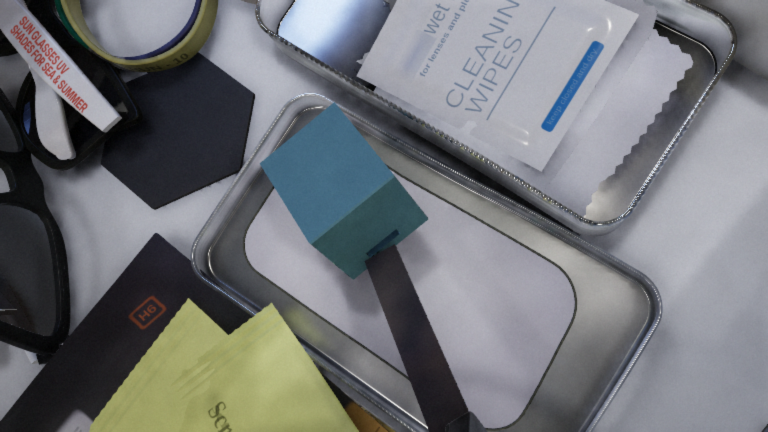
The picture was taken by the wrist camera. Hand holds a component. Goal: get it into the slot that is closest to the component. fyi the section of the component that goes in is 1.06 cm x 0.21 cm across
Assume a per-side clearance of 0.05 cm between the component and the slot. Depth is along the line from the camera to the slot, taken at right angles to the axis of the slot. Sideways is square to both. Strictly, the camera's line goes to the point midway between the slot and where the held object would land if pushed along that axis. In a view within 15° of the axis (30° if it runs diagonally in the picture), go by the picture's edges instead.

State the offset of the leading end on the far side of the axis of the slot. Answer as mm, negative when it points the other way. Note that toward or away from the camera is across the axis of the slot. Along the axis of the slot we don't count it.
2.9
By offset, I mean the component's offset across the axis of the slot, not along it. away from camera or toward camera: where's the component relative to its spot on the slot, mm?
away from camera, 2.9 mm
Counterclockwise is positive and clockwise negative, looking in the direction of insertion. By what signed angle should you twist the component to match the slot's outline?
+7°
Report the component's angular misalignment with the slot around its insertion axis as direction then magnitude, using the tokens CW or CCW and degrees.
CW 7
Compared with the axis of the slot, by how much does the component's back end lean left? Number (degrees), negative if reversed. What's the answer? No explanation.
10
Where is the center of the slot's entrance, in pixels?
x=383, y=243
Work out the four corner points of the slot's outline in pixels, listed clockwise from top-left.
x=365, y=253, x=396, y=228, x=400, y=233, x=370, y=257
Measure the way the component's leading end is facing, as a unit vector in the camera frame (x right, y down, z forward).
[-0.32, -0.71, 0.62]
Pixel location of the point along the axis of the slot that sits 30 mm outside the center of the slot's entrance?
x=436, y=316
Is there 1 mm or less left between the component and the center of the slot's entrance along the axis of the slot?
Yes
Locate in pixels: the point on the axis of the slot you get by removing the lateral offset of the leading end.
x=383, y=244
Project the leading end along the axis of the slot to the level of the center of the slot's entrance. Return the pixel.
x=379, y=252
